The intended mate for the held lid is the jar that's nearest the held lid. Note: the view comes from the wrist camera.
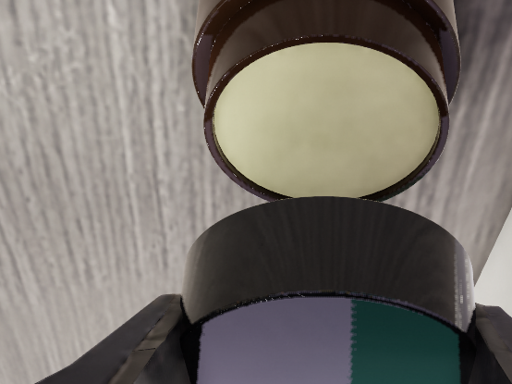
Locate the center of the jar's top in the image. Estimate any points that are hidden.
[326, 133]
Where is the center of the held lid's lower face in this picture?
[327, 280]
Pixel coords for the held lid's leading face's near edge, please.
[326, 195]
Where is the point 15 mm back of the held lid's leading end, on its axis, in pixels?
[325, 366]
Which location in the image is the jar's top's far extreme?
[326, 213]
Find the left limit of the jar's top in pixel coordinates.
[202, 134]
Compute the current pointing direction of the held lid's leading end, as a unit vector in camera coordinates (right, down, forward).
[0.03, -0.85, 0.53]
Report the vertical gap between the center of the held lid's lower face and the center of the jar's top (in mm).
22.1 mm
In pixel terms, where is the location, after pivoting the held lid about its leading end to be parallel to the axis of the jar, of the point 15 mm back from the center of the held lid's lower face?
[328, 362]
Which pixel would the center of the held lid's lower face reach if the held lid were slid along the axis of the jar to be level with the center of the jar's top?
[327, 176]
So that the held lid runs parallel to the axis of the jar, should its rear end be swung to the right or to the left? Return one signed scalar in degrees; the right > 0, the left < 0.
1.4
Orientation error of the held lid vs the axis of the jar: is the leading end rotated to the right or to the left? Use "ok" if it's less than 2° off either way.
ok
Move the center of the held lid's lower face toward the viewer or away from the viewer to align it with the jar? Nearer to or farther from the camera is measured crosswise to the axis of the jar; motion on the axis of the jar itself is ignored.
toward
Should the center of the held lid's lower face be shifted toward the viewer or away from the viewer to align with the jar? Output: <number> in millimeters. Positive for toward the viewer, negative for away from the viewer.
10.3
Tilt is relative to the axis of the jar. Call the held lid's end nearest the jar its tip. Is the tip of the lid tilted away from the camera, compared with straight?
No
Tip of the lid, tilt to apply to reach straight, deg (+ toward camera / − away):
-4.8°
